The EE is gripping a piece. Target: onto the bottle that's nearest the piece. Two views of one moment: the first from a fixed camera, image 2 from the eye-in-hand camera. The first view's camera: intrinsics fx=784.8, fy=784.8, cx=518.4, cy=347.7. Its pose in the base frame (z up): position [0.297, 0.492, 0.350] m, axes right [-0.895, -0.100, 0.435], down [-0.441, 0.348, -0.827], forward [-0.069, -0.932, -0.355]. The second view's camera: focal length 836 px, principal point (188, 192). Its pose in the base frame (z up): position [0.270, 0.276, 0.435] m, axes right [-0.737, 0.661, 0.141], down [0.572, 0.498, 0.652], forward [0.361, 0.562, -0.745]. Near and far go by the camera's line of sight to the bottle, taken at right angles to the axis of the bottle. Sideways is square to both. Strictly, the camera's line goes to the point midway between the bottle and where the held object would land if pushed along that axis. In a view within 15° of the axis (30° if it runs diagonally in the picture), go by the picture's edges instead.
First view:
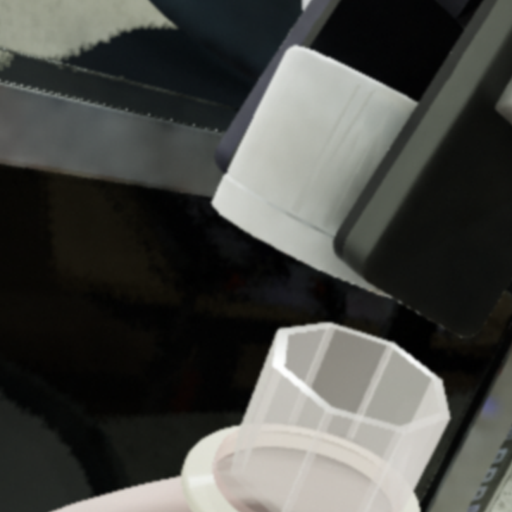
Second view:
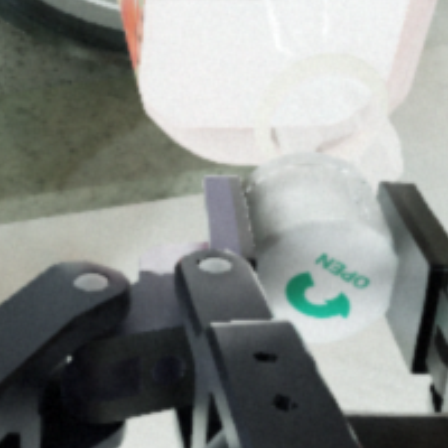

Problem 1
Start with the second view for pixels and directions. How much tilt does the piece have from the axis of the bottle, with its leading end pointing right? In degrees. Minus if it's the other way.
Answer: 3
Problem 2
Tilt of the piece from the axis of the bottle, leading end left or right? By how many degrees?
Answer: 3° right
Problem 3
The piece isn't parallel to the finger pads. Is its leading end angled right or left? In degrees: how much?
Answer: 0°
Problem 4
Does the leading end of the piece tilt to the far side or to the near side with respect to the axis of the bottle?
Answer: far side
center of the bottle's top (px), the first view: (364, 373)
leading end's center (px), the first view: (328, 260)
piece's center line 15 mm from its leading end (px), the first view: (376, 158)
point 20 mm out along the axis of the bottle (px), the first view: (423, 240)
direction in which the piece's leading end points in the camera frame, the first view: [-0.46, 0.88, 0.16]
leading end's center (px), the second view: (300, 216)
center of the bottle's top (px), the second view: (348, 172)
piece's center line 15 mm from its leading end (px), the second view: (310, 259)
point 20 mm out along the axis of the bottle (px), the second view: (377, 236)
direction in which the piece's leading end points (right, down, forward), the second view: [-0.01, -0.53, 0.85]
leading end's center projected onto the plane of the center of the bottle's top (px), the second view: (290, 186)
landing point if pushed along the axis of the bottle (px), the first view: (304, 319)
